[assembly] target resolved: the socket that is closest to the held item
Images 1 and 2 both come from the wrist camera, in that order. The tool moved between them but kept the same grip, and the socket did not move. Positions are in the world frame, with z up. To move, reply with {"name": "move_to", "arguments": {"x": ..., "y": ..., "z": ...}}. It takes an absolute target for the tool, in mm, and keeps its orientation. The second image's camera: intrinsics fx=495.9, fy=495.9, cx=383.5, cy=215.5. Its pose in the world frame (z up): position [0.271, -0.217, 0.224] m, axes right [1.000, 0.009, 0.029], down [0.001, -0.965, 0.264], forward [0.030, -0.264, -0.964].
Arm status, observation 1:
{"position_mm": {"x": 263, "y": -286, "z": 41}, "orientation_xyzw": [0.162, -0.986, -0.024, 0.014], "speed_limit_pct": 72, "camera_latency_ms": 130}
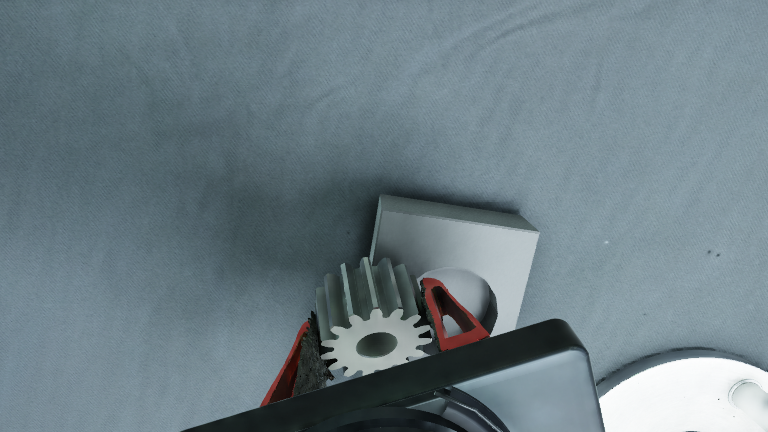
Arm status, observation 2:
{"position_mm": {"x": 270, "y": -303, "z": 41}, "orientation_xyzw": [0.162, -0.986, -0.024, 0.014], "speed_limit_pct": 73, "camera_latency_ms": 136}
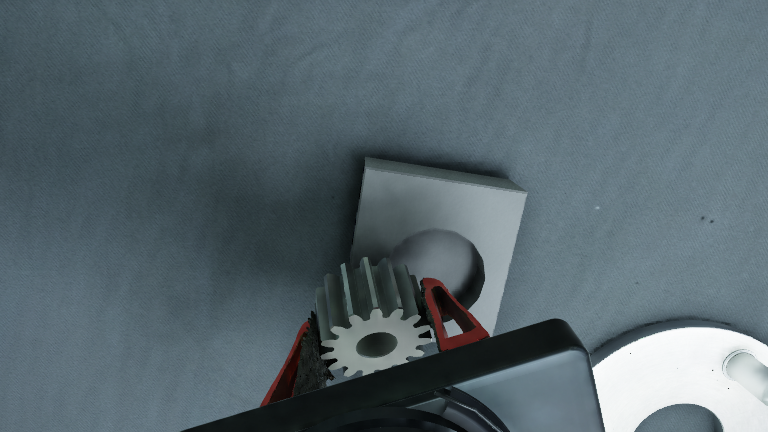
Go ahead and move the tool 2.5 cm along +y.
{"name": "move_to", "arguments": {"x": 270, "y": -278, "z": 41}}
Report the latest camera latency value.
136 ms
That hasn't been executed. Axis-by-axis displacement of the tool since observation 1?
{"x": 7, "y": -17, "z": 0}
